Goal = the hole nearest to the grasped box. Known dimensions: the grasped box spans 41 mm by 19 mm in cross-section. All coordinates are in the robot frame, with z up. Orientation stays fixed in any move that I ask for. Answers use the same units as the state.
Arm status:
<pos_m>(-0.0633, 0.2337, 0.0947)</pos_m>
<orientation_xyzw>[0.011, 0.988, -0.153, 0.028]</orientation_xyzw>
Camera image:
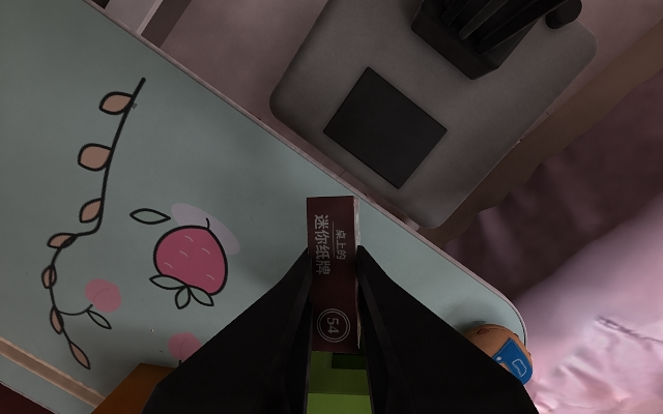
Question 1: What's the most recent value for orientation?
[0.011, 0.988, -0.153, 0.028]
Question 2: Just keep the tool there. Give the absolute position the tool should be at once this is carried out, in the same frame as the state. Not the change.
(-0.0633, 0.2337, 0.0947)
